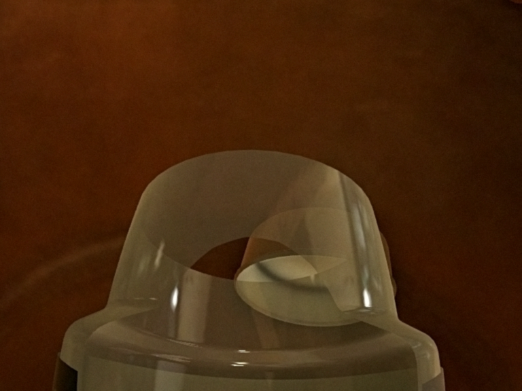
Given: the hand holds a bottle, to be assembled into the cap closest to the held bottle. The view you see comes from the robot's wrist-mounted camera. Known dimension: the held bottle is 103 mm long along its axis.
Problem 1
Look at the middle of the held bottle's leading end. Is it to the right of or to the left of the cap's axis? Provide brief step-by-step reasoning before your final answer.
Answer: Leading end at [254, 241], cap at [313, 299]
Gap along the axis ≈ 4.8 mm
Pushed straight in, it lands at [261, 219]
Its miss has a component of 62.0 px to the left
Scale that way ≈ 4.9 px/mm
Offset = 62.0 / 4.9 = 12.7 mm
Final answer: Left
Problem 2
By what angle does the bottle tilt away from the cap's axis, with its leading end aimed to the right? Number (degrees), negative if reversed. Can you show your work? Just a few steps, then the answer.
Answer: Leading end at [254, 241]
10 mm back along its center line: [252, 305]
If it were straight, that would be at [237, 300]
The difference has a component of 13.3 px to the right
At about 7.5 px/mm, that's 13.3 / 7.5 = 1.8 mm
Its tail end leans asin(1.8 / 10) = 10° that way, so its leading end points to the left
Final answer: -10
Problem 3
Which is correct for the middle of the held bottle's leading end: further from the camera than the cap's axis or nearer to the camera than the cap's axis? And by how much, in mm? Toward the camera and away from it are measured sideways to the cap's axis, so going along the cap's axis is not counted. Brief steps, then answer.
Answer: Leading end at [254, 241], cap at [313, 299]
Gap along the axis ≈ 4.8 mm
Pushed straight in, it lands at [261, 219]
Its miss has a component of 69.6 px nearer to the camera
Scale that way ≈ 2.57 px/mm
Offset = 69.6 / 2.57 = 27.1 mm
Final answer: Nearer, 27.1 mm
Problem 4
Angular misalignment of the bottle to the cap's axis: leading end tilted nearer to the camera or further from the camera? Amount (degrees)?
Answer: Nearer, 9°
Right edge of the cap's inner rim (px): [388, 305]
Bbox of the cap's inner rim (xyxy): [237, 254, 393, 325]
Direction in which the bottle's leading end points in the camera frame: [0.02, -0.77, 0.64]
